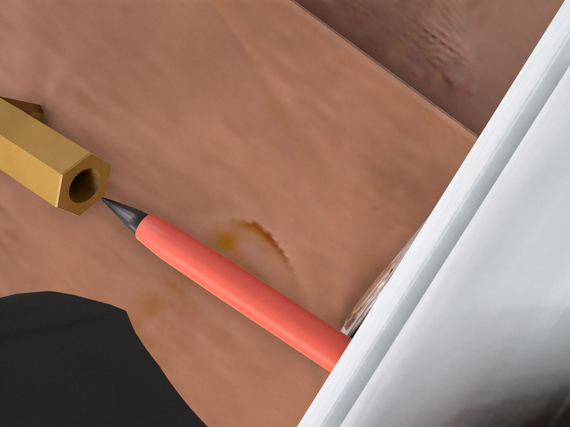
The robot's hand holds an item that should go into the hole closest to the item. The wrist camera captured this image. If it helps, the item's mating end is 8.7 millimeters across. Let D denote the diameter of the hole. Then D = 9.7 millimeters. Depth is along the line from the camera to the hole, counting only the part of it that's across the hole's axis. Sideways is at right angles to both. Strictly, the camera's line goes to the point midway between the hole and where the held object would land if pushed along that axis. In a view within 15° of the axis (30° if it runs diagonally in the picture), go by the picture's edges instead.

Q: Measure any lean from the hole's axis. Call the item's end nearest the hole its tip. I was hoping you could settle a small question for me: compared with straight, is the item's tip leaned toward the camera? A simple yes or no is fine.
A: Yes
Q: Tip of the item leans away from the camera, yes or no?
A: No
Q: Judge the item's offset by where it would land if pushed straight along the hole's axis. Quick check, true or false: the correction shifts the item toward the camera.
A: True
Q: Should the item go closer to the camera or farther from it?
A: Closer
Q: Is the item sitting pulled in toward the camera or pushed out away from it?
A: Pushed out away from the camera, 5 mm.
